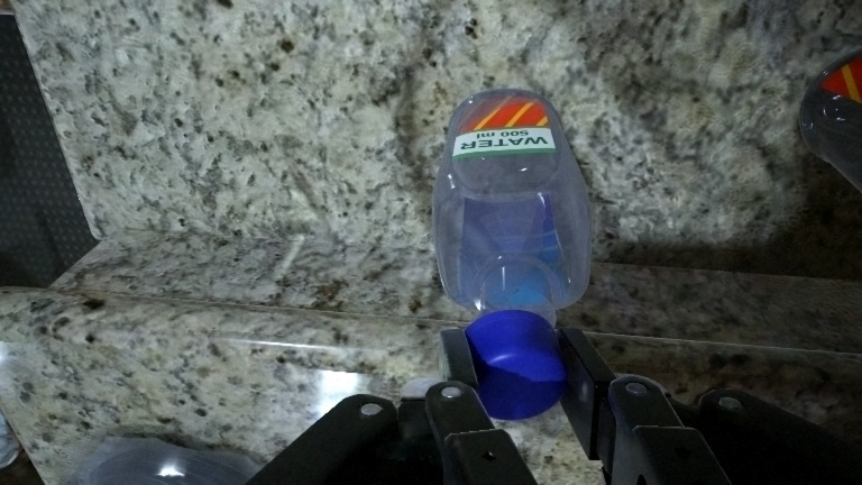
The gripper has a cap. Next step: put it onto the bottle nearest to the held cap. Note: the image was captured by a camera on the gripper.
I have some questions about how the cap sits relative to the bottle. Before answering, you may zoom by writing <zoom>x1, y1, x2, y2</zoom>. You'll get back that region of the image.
<zoom>400, 220, 600, 420</zoom>
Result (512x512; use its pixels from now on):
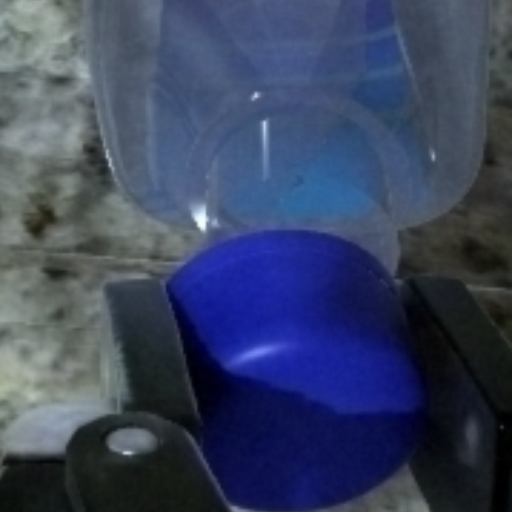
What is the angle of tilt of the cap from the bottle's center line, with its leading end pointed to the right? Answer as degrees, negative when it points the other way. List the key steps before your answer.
Leading end at (274, 322)
10 mm back along its center line: (287, 383)
If it were straight, that would be at (276, 380)
The difference has a component of 10.4 px to the right
At about 8.64 px/mm, that's 10.4 / 8.64 = 1.2 mm
Its back end leans asin(1.2 / 10) = 7° that way, so its leading end points to the left
=> -7
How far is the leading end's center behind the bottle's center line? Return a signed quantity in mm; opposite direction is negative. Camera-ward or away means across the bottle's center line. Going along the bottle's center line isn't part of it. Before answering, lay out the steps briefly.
Leading end at (274, 322), bottle at (301, 253)
Gap along the axis ≈ 15.2 mm
Pushed straight on, it lands at (271, 242)
Its miss has a component of 11.5 px toward the viewer
Scale that way ≈ 5.94 px/mm
Offset = 11.5 / 5.94 = 1.9 mm
=> -1.9
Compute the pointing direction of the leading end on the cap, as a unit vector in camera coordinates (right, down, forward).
[-0.03, -0.56, 0.83]
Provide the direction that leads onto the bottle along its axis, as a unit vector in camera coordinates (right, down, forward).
[0.10, -0.52, 0.85]
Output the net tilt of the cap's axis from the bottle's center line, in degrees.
8 degrees
